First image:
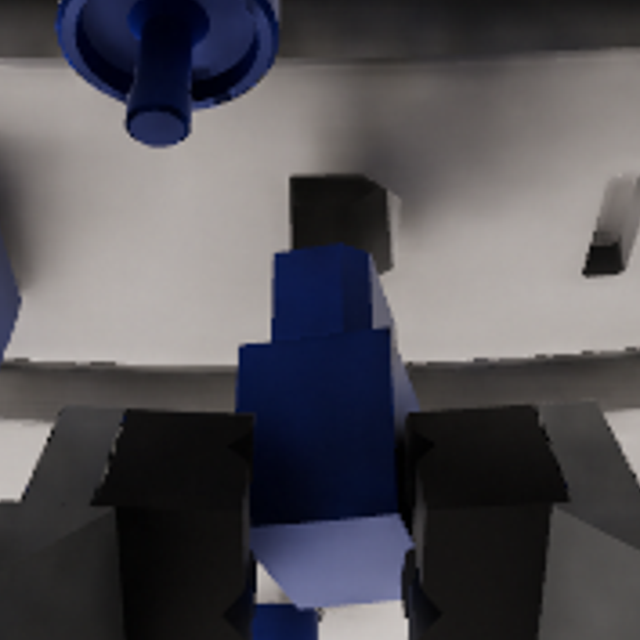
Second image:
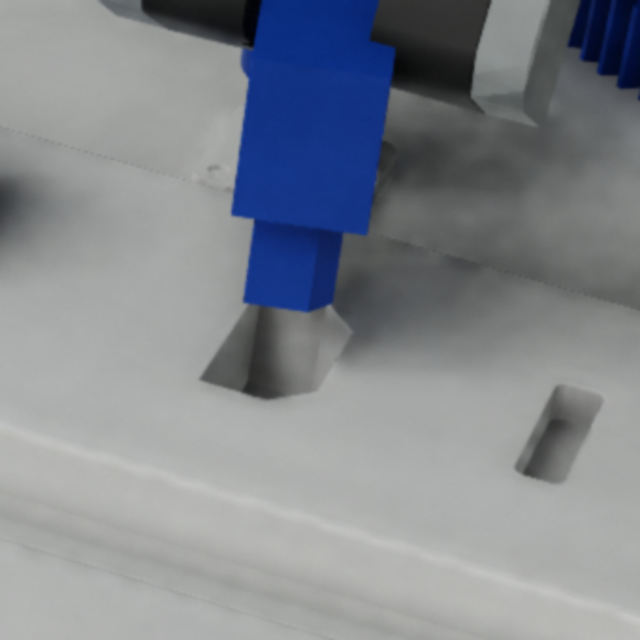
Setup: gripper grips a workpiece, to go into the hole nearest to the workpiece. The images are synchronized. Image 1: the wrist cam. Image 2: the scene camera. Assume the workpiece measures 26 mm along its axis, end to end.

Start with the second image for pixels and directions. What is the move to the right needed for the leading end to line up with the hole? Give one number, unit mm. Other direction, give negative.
-0.1
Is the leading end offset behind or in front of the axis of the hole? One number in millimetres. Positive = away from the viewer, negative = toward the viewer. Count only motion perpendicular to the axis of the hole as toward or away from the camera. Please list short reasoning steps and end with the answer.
The second image: leading end at (294, 260), hole at (279, 343)
The first image: leading end at (339, 296), hole at (339, 235)
Let g be the gap along the axis, d the offset away from the second image's camera, and s the offset to the right in the second image
s ≈ 0.1 mm
In the second image it looks 7.6 mm out along the axis: 0.85 g + 0.53 d = 7.6
In the first image it looks 5.6 mm out along the axis: 0.8 g - 0.58 d - 0.11 s = 5.6
Solving: g = 8.0 mm, d = 1.4 mm
Answer: 1.4
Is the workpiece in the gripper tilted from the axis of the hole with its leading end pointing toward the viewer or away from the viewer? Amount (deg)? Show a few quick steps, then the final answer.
If it were straight, the workpiece would be seen about 59° from end-on
It's seen about 58° from end-on
Its back end leans 59 - 58 = 1° toward the viewer, so its leading end points away from the viewer
Answer: away, 1°
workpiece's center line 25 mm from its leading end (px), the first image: (343, 554)
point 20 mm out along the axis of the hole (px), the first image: (345, 419)
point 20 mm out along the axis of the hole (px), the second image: (310, 156)
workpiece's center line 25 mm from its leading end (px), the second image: (328, 21)
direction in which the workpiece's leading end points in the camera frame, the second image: [-0.13, 0.79, 0.60]
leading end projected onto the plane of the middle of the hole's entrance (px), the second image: (282, 334)
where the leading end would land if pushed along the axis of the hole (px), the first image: (337, 226)
